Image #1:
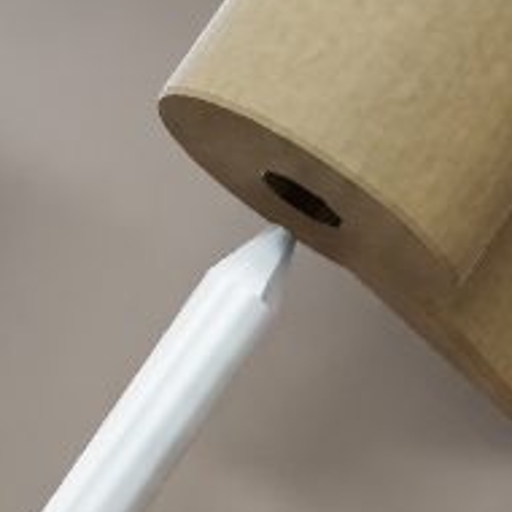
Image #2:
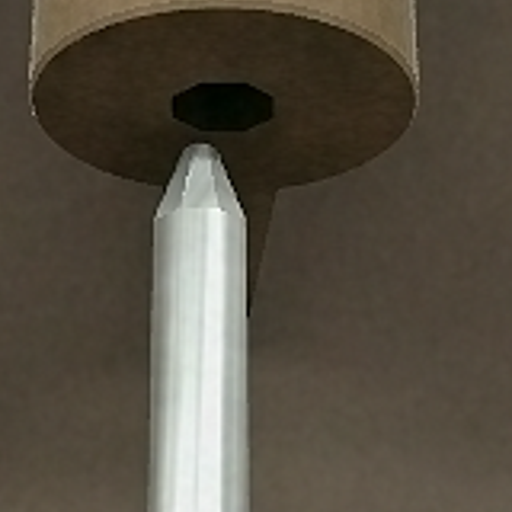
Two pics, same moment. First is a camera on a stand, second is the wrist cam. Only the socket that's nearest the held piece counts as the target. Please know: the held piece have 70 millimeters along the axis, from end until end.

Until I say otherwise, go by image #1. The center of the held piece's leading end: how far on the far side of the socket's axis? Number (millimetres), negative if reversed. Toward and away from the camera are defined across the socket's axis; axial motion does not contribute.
2.8
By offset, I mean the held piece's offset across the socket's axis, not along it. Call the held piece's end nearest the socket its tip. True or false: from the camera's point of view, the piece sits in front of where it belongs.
False
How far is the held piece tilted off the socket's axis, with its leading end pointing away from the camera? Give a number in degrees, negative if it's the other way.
1
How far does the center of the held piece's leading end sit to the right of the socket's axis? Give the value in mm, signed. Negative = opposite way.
0.5
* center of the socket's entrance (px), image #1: (301, 199)
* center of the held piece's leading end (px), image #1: (286, 230)
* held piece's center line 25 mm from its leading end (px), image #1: (124, 467)
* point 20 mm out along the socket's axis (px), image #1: (171, 390)
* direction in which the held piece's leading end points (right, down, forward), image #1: [0.57, -0.80, 0.17]
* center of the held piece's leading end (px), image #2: (200, 147)
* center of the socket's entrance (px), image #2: (222, 107)
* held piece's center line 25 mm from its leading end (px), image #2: (198, 455)
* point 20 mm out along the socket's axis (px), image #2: (221, 348)
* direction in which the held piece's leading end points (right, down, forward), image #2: [0.03, -0.85, 0.53]
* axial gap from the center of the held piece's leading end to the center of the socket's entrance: 2.4 mm
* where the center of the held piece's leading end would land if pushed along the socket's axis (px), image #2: (200, 120)
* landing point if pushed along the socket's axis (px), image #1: (301, 208)
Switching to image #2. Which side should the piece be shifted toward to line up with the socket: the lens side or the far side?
the lens side
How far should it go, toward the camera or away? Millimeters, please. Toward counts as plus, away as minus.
+2.2 mm
